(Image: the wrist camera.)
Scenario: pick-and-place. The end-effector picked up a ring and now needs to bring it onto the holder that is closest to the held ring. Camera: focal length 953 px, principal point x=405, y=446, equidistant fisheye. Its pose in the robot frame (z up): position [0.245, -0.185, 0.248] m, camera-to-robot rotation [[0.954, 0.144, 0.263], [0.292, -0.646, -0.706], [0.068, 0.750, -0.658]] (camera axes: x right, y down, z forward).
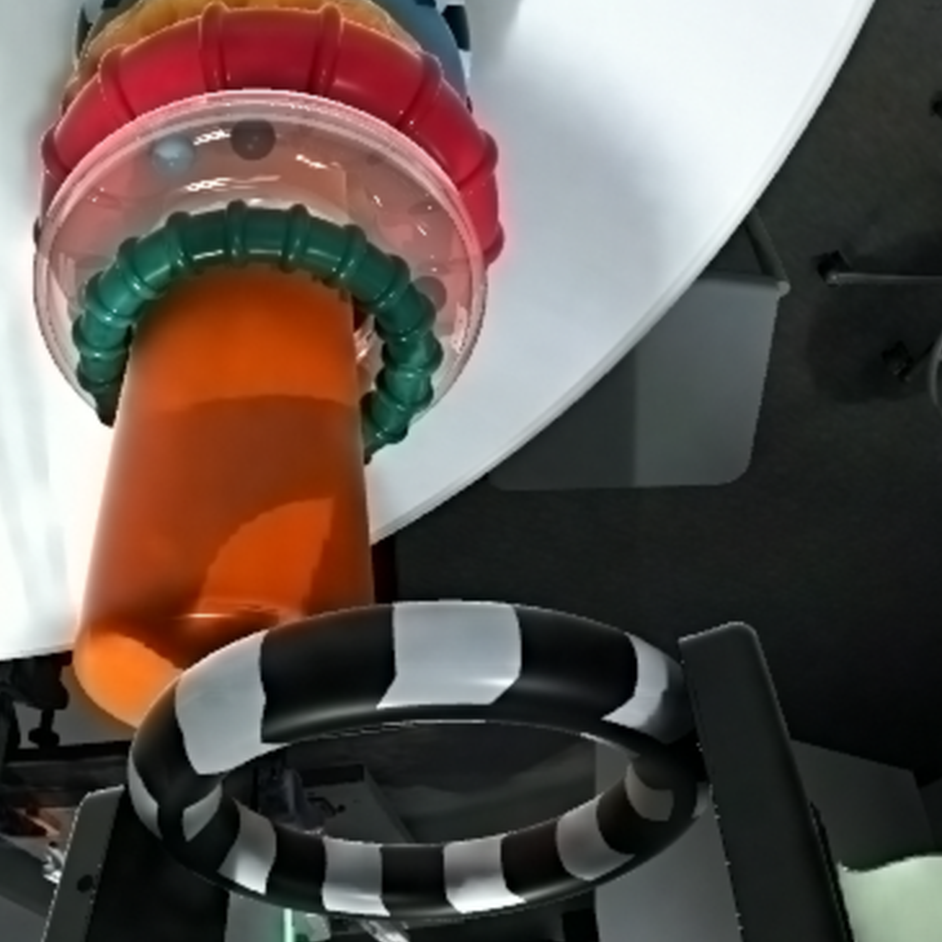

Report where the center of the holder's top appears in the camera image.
x=225, y=694
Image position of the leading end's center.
x=421, y=753
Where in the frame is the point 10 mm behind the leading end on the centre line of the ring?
x=426, y=839
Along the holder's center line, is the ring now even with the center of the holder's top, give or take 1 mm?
no
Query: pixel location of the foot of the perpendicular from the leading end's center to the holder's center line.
x=222, y=814
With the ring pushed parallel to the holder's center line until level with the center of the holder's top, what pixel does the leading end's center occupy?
x=410, y=619
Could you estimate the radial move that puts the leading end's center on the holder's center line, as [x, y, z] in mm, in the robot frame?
[-17.9, -23.2, 0.0]
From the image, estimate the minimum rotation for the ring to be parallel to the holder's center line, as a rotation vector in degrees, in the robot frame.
[5, 3, 0]
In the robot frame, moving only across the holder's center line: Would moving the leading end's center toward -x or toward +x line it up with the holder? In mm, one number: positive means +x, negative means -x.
-17.9
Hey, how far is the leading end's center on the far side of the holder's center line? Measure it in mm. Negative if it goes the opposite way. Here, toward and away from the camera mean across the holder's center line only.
-18.6
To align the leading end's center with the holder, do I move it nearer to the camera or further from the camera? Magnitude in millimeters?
18.6 mm further
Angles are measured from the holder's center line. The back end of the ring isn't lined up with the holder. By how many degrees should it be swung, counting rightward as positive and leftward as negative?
+2°
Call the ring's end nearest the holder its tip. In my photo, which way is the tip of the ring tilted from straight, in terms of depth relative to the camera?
Away from the camera
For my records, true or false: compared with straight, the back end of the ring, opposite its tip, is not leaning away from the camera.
True
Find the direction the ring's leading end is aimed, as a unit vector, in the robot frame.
[0.05, -0.08, -1.00]
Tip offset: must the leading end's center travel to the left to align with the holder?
yes
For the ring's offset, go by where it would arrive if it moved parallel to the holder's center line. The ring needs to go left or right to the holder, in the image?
Left
